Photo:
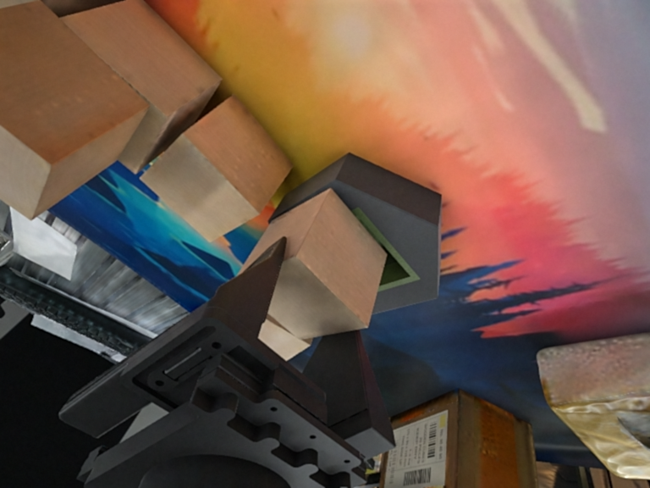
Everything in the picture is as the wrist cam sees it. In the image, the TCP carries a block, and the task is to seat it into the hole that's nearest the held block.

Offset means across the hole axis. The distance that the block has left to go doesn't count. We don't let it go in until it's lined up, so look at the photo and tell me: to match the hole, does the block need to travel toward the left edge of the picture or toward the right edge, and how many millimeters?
Toward the right edge, 22 mm
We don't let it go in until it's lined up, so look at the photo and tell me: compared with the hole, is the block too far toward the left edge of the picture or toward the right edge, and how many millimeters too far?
Toward the left edge, 22 mm
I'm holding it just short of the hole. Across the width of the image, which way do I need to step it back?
To the right.
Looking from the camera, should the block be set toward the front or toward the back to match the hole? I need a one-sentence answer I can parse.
It should be set toward the back.
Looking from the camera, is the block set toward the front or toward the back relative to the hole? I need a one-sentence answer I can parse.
It is set toward the front.
